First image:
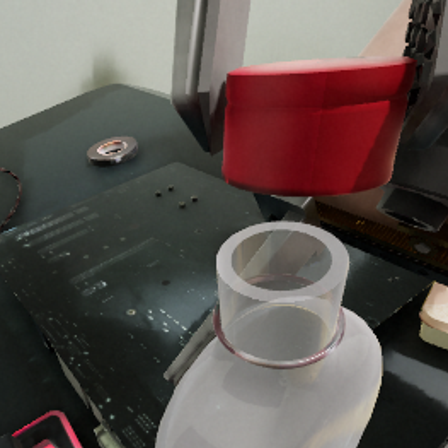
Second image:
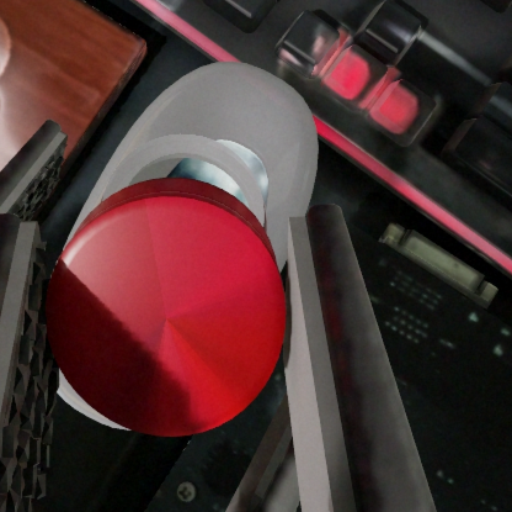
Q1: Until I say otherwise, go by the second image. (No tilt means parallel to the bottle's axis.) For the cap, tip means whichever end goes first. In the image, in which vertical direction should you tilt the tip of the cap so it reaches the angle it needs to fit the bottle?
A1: Down

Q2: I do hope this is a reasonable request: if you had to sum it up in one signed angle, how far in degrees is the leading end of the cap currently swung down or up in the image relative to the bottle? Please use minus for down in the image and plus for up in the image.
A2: +13.6°

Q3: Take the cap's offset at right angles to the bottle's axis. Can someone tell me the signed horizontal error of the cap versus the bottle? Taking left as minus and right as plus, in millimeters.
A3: -2 mm

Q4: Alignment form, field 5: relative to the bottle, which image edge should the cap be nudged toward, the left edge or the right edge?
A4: Right edge

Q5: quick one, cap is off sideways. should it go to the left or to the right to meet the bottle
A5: to the right

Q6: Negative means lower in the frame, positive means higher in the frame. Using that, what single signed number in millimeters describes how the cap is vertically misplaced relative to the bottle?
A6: -11 mm

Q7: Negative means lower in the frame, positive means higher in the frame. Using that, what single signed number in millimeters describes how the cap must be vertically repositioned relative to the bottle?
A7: +11 mm

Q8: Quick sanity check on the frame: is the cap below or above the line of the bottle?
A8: Below
